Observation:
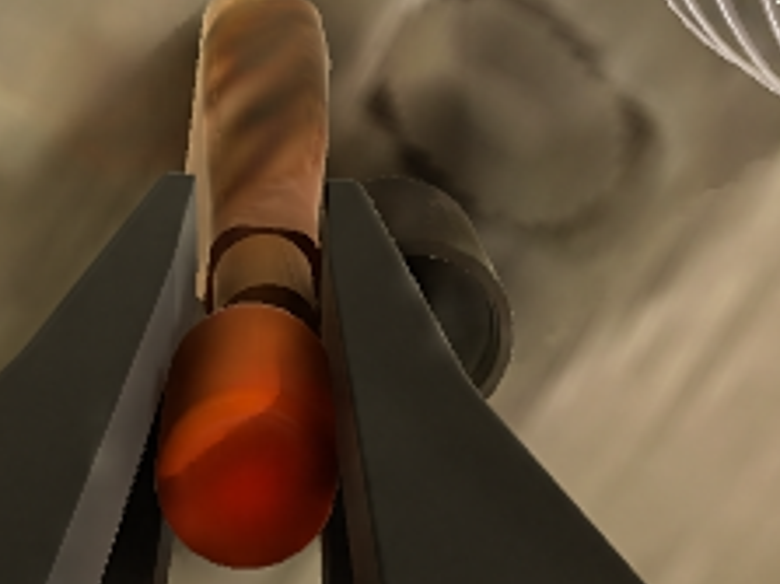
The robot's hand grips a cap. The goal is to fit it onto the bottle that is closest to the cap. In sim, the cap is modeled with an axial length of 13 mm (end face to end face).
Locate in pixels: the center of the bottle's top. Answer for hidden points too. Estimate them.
(266, 335)
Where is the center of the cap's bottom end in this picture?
(251, 378)
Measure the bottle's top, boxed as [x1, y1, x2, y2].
[212, 283, 320, 387]
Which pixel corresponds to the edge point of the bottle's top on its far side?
(269, 387)
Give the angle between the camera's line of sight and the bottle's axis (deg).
29.7
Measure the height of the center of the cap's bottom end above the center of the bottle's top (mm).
11.5
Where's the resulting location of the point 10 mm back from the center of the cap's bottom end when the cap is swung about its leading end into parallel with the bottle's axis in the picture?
(254, 465)
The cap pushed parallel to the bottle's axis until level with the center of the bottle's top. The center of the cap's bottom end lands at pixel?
(247, 300)
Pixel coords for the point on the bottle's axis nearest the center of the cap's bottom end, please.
(272, 418)
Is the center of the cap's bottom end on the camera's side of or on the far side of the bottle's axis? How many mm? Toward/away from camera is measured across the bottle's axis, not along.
3.3 mm to the camera's side
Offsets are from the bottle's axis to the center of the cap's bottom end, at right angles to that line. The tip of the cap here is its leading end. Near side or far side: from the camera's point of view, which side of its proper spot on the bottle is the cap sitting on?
Near side
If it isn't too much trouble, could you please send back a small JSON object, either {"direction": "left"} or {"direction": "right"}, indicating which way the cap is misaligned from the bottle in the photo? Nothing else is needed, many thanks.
{"direction": "left"}
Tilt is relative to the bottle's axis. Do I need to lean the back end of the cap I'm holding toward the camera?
No.
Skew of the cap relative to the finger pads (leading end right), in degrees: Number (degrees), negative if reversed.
-1.4
